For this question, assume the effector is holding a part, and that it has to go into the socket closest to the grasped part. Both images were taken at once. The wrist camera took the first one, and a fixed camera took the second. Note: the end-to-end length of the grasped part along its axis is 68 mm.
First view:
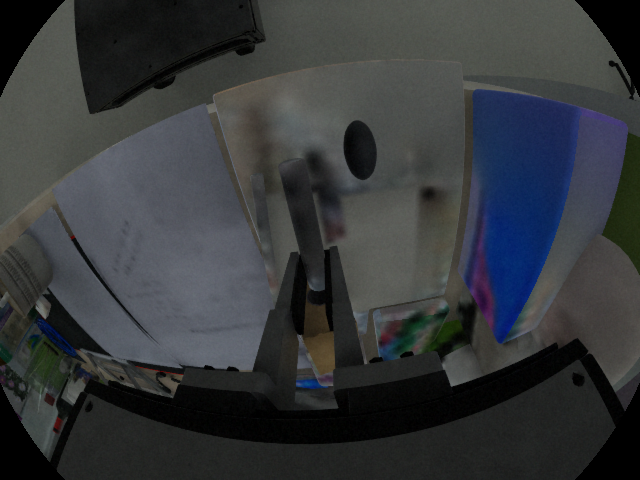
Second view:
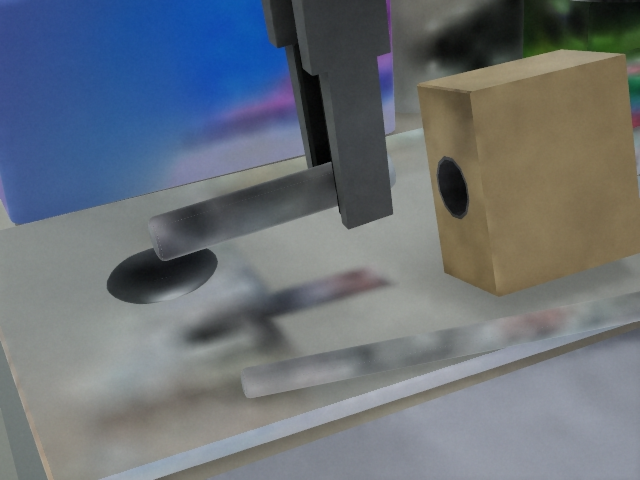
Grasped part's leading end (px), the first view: (319,284)
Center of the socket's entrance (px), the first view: (320,294)
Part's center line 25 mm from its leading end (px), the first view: (310,246)
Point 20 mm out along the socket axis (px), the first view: (313,271)
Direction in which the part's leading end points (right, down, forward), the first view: [0.18, 0.85, 0.50]
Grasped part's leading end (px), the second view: (388,166)
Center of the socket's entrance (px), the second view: (452,187)
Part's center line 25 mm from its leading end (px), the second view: (304,193)
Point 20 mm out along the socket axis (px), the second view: (389,205)
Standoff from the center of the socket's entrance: 18.2 mm
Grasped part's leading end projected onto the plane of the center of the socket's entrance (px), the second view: (446,151)
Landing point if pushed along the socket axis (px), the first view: (325,306)
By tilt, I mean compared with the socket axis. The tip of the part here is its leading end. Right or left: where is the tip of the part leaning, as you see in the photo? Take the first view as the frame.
left
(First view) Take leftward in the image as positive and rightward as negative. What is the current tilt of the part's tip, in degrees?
2°
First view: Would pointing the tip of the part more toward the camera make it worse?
Yes
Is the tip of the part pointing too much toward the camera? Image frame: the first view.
Yes
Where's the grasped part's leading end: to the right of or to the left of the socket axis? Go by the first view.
Right
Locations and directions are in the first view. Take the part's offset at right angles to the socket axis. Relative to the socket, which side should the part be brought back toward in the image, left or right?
Left
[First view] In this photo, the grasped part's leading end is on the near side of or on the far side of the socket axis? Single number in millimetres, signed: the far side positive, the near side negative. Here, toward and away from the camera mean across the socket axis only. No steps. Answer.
-10.3
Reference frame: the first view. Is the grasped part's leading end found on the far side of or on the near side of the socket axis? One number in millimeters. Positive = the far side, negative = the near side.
-10.3
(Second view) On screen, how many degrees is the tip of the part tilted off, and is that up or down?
3°, up
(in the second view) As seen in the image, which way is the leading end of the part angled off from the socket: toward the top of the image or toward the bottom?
top
